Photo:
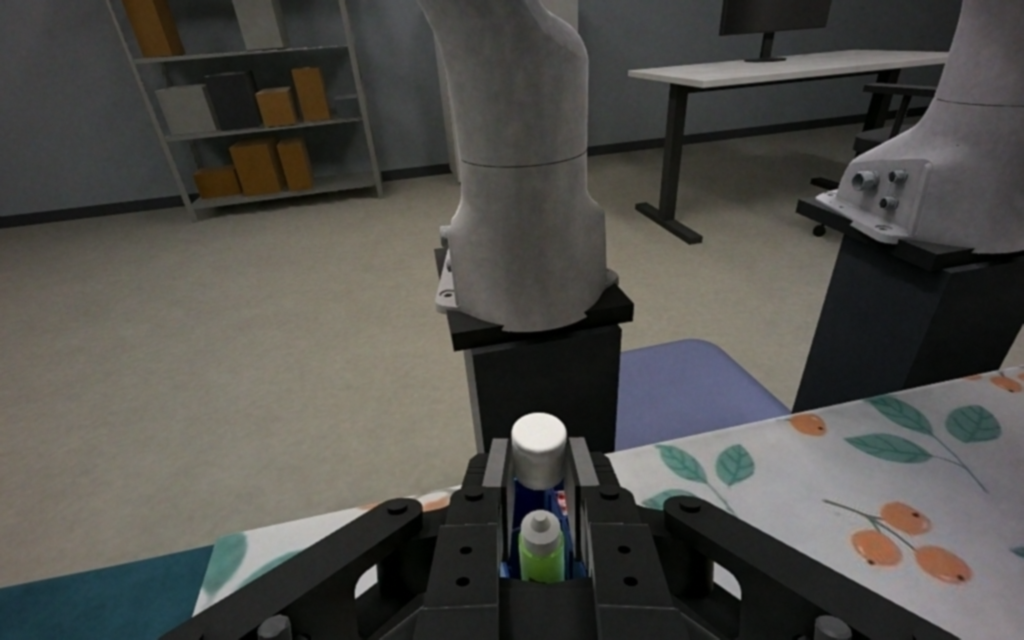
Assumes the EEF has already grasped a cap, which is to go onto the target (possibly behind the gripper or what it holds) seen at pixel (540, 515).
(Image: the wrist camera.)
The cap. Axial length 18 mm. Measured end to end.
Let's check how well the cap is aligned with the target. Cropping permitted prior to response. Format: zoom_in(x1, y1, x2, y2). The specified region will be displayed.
zoom_in(480, 370, 650, 540)
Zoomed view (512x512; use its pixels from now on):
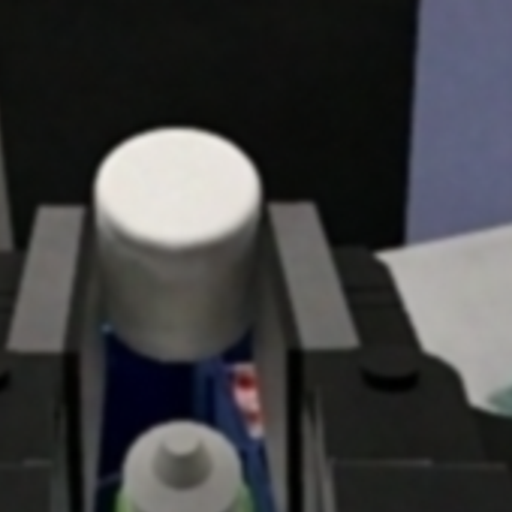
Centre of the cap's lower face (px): x=178, y=299
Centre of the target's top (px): x=181, y=439
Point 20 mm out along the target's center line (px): x=175, y=329
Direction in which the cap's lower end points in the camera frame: [0.04, 0.85, 0.52]
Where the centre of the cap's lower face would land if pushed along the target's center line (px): x=186, y=464
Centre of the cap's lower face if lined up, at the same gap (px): x=172, y=275
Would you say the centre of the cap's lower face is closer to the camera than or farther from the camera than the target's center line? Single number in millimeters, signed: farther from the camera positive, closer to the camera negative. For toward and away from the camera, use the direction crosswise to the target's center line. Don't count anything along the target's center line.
-3.7
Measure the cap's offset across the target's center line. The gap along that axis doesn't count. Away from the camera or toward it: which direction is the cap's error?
Toward the camera.
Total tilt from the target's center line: 2°
